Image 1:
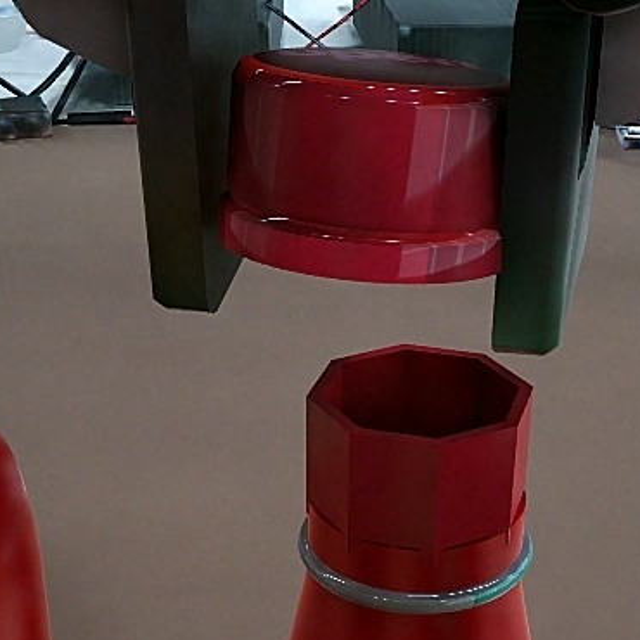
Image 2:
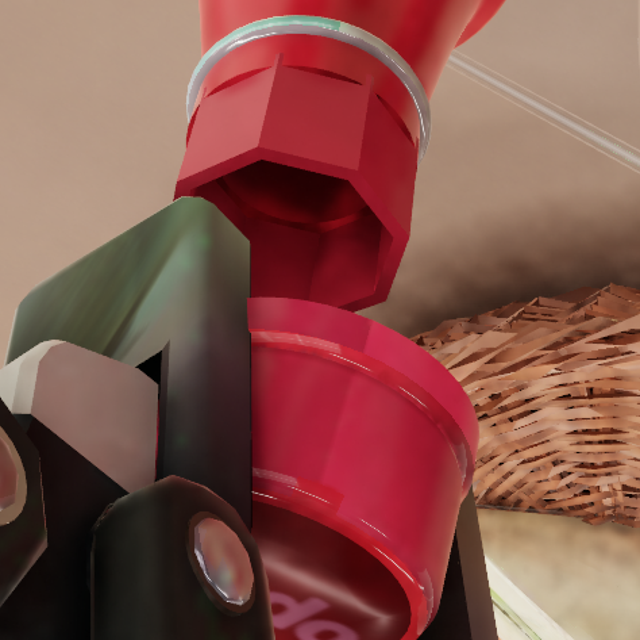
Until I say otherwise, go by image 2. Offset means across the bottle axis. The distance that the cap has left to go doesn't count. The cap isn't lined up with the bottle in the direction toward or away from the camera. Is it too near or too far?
Too far
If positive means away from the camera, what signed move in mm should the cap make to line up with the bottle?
-3.1 mm
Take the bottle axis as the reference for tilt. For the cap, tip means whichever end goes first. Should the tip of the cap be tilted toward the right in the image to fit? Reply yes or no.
no
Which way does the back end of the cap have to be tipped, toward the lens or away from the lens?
Toward the lens
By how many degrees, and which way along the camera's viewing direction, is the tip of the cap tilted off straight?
4° toward the camera
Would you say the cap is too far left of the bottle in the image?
No
